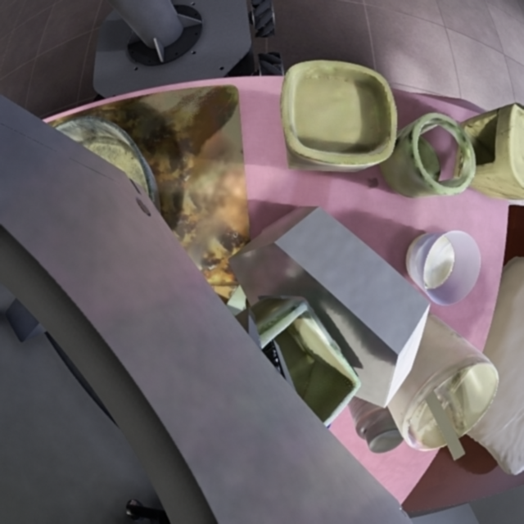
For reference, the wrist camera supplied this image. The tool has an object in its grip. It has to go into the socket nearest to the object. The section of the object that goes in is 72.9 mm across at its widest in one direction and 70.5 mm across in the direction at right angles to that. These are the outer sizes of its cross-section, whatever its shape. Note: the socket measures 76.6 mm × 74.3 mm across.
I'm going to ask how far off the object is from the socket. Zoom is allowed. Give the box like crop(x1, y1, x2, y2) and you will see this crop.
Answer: crop(210, 190, 470, 450)
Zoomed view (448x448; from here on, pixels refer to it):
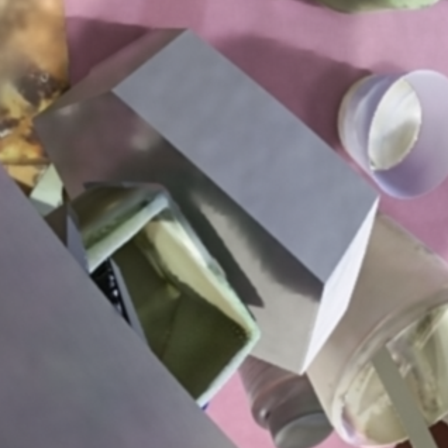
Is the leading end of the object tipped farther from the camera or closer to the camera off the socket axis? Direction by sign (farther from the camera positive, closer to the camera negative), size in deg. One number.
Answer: -2
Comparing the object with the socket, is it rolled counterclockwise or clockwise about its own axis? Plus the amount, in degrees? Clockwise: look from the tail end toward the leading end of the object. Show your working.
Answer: Across its leading end, its midline runs from (122, 183) to (214, 314)
Matched to the socket, that would run from (124, 183) to (212, 313)
So it's rolled about 3° counterclockwise
So: 3 deg counterclockwise
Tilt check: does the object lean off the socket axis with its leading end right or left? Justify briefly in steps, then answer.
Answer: Leading end at (172, 254)
20 mm back along its center line: (133, 289)
If it were straight, that would be at (136, 291)
The difference has a component of 3.1 px left
At about 2.66 px/mm, that's 3.1 / 2.66 = 1.2 mm
Its tail end leans asin(1.2 / 20) = 3° that way, so its leading end points right
So: right
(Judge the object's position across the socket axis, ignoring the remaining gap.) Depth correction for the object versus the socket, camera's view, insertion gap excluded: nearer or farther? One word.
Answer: farther
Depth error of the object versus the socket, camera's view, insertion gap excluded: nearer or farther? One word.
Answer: nearer
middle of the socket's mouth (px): (162, 249)
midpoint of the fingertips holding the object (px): (59, 260)
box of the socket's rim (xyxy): [77, 179, 260, 326]
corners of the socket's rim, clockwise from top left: (77, 179), (163, 182), (260, 326), (162, 290)
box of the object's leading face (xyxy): [91, 182, 267, 337]
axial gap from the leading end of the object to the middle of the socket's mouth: 5.7 mm
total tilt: 4 deg
